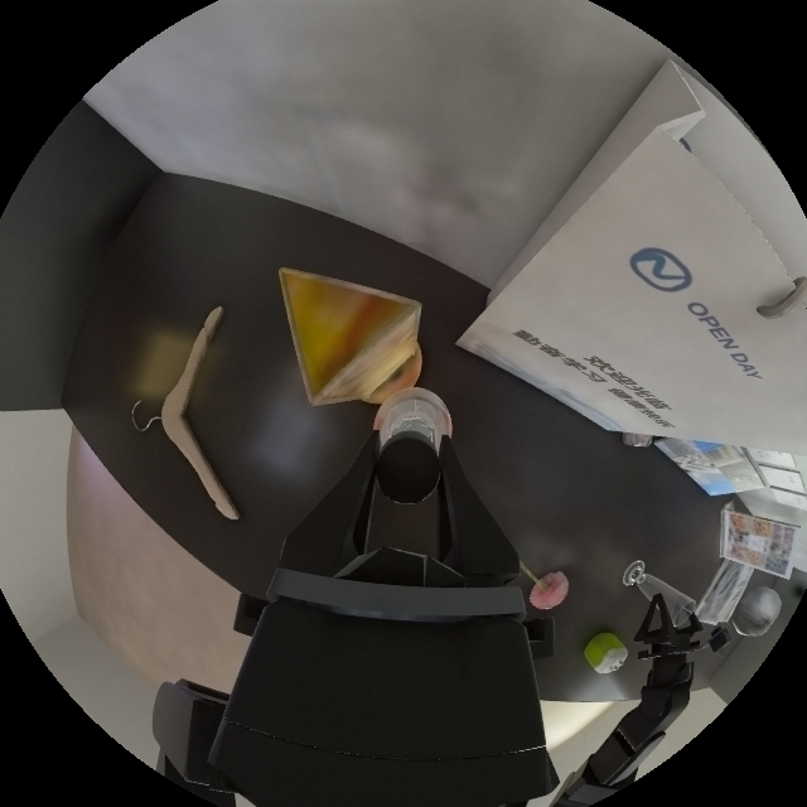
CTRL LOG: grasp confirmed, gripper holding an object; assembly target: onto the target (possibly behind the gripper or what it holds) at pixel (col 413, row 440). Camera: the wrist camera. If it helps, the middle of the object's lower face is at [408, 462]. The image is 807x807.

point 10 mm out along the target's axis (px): [413, 443]
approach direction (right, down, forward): [0.02, -0.02, 1.00]
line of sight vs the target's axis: 8 degrees
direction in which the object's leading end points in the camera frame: [0.03, -0.11, 0.99]
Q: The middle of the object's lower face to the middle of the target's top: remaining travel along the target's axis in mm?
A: Can't tell exactly when looking along the axis: about 28 to 47 mm. A side view would settle it.
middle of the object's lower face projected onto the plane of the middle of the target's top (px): [408, 452]
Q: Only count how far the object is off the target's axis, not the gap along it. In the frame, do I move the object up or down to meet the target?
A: up
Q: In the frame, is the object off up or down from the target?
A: down
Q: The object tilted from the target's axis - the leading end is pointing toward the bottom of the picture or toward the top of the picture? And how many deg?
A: up, 5 degrees
